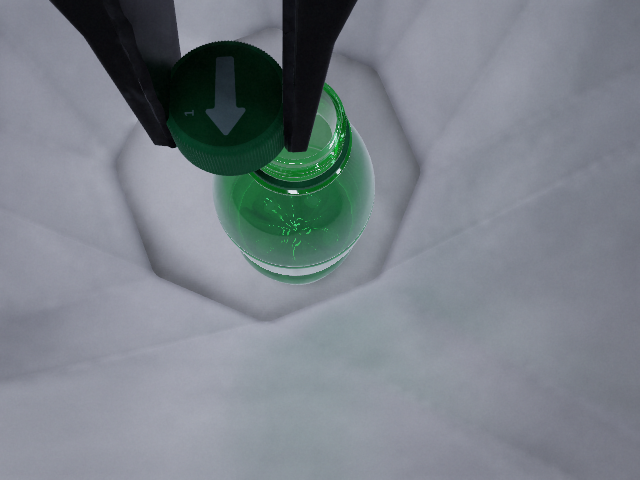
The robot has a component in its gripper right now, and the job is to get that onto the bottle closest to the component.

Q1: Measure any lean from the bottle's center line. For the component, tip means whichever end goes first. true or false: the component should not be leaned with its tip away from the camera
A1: false

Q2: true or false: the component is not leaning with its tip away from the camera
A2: true

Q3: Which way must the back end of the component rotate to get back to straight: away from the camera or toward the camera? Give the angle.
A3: Toward the camera, 6°

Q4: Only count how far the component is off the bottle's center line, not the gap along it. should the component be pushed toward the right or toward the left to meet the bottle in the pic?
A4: toward the right

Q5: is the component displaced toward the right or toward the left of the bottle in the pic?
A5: toward the left

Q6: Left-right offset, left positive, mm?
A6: 15.5 mm
